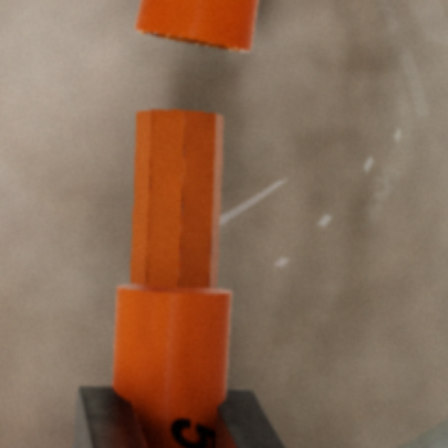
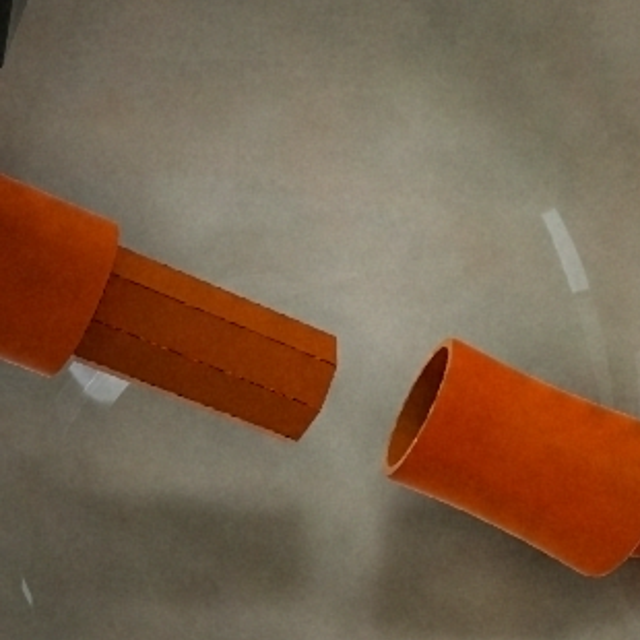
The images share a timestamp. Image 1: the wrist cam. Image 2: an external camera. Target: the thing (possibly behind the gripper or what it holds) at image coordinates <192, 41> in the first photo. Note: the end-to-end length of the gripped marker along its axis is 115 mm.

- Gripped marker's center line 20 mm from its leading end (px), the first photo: [175, 243]
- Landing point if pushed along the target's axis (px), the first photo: [192, 42]
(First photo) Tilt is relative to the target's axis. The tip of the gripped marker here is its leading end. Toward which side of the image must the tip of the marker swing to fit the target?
Right
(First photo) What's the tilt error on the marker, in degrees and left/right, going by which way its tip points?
9° left
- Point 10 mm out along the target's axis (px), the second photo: [336, 369]
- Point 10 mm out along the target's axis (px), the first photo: [181, 106]
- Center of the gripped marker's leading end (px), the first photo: [180, 113]
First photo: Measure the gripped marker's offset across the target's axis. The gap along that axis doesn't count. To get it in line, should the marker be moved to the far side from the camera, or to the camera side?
To the camera side, 5.2 mm.
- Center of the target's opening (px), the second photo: [417, 406]
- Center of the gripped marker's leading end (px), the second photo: [309, 389]
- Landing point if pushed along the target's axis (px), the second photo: [398, 429]
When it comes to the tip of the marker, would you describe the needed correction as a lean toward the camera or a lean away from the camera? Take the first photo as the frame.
Toward
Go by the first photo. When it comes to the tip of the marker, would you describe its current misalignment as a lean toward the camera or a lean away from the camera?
Away
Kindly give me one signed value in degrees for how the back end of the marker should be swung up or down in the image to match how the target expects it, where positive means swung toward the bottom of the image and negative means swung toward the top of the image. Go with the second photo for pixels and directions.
-3°
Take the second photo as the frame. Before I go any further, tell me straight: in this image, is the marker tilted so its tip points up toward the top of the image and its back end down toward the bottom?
Yes
